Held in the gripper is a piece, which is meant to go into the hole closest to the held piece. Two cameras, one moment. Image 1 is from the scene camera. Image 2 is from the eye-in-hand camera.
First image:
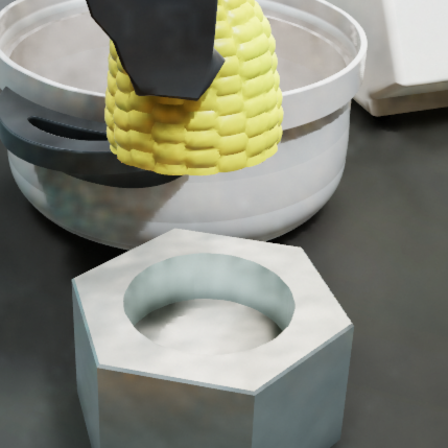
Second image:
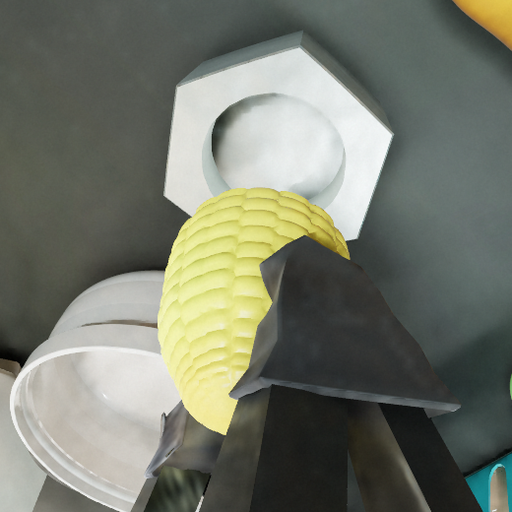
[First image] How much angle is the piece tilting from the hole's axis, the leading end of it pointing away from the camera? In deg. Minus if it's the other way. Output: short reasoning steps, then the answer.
Leading end at [196, 142]
10 mm back along its center line: [195, 96]
If it were straight, that would be at [197, 98]
The difference has a component of 1.6 px farther from the camera
At about 1.96 px/mm, that's 1.6 / 1.96 = 0.8 mm
Its back end leans asin(0.8 / 10) = 5° that way, so its leading end points closer to the camera
So: -5
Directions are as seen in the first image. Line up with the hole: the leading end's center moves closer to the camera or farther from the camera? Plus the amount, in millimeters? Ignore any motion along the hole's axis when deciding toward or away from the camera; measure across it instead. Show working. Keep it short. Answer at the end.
The first image: leading end at [196, 142], hole at [209, 300]
The second image: leading end at [260, 262], hole at [272, 164]
Let g be the gap along the axis, d the offset away from the first image's camera, and s the offset to the right in the first image
s ≈ -3.8 mm
In the first image it looks 32.8 mm out along the axis: 0.82 g + 0.58 d + 0.01 s = 32.8
In the second image it looks 20.2 mm out along the axis: 0.39 g + 0.89 d - 0.26 s = 20.2
Solving: g = 35.9 mm, d = 5.9 mm
So: 5.9 mm closer
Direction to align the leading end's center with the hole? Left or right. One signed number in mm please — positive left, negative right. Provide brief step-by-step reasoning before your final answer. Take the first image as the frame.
Leading end at [196, 142], hole at [209, 300]
Gap along the axis ≈ 36.0 mm
Pushed straight in, it lands at [193, 284]
Its miss has a component of 17.1 px left
Scale that way ≈ 4.45 px/mm
Offset = 17.1 / 4.45 = 3.8 mm
So: -3.8
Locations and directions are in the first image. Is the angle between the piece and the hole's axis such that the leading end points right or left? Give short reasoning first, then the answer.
Leading end at [196, 142]
10 mm back along its center line: [195, 96]
If it were straight, that would be at [197, 98]
The difference has a component of 2.3 px left
At about 4.89 px/mm, that's 2.3 / 4.89 = 0.5 mm
Its back end leans asin(0.5 / 10) = 3° that way, so its leading end points right
So: right
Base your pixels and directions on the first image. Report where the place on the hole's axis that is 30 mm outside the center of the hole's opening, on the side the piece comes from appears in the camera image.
[213, 181]
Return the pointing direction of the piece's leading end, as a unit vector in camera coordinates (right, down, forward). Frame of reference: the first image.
[0.00, 0.91, 0.42]
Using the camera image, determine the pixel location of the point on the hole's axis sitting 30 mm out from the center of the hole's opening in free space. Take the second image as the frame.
[260, 218]
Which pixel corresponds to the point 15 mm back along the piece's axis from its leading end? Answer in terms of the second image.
[252, 313]
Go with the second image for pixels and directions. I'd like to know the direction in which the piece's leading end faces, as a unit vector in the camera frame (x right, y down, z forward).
[0.10, -0.71, 0.70]
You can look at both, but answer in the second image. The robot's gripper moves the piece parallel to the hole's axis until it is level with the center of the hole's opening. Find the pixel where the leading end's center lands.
[274, 188]
